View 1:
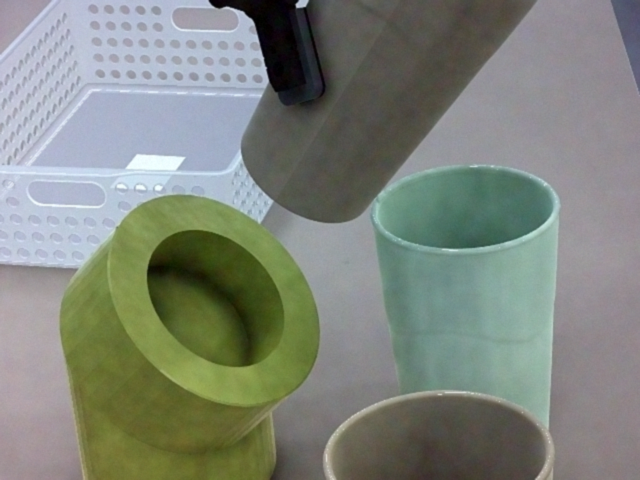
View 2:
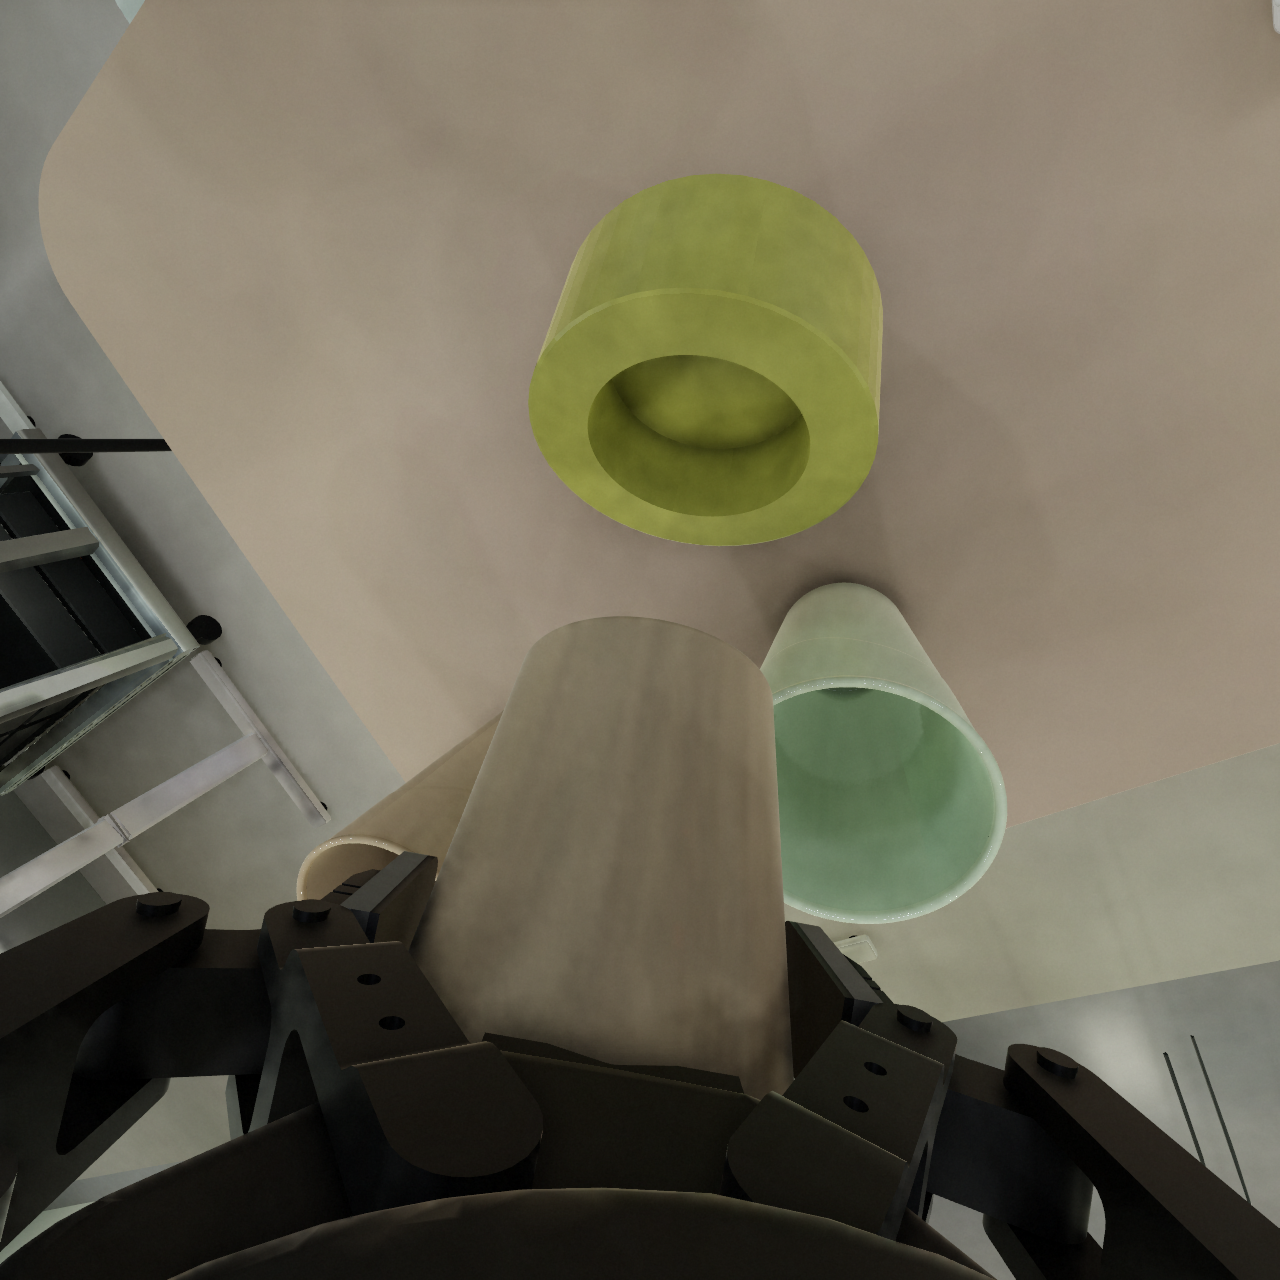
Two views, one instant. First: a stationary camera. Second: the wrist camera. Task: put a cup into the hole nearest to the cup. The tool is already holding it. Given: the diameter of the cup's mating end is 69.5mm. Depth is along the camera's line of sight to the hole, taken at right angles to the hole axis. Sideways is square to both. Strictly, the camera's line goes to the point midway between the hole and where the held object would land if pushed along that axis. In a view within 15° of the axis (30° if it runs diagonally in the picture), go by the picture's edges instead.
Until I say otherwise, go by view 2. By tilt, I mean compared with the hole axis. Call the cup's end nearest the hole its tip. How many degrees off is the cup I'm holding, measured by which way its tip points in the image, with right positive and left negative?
-2°
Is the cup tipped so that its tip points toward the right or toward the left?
Its tip points toward the left.
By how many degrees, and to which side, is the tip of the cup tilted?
2° to the left
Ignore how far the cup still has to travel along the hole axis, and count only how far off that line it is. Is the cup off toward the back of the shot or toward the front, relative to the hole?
Toward the front
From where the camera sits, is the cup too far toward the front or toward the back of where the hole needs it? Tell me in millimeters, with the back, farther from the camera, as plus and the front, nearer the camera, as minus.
-12.6 mm
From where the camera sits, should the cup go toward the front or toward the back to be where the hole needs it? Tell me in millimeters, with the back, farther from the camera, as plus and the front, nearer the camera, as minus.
+12.6 mm
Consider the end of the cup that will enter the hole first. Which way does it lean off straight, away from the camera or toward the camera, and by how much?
Away from the camera, 10°
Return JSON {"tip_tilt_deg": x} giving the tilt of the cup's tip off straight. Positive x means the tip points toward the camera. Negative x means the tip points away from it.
{"tip_tilt_deg": -10}
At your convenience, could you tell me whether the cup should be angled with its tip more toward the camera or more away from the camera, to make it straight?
Toward
